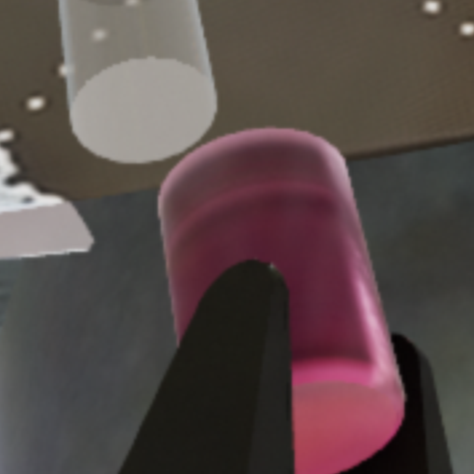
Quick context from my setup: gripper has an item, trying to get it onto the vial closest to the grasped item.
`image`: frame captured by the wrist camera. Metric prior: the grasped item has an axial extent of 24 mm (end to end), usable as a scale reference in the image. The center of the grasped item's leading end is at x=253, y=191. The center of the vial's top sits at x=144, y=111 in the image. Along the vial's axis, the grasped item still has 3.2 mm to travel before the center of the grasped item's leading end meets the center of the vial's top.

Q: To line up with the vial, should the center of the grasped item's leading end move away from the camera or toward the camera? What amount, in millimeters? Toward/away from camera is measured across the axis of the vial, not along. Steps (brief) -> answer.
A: Leading end at x=253, y=191, vial at x=144, y=111
Gap along the axis ≈ 3.2 mm
Pushed straight on, it lands at x=247, y=164
Its miss has a component of 72.0 px away from the camera
Scale that way ≈ 7.94 px/mm
Offset = 72.0 / 7.94 = 9.1 mm
Final answer: toward, 9.1 mm
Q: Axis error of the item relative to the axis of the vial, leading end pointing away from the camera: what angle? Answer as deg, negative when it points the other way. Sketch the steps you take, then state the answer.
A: If it were straight, the item would be seen about 49° from end-on
It's seen about 53° from end-on
Its rear end leans 53 - 49 = 4° away from the camera, so its leading end points toward the camera
Final answer: -4
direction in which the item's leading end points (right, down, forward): [-0.18, -0.66, 0.73]
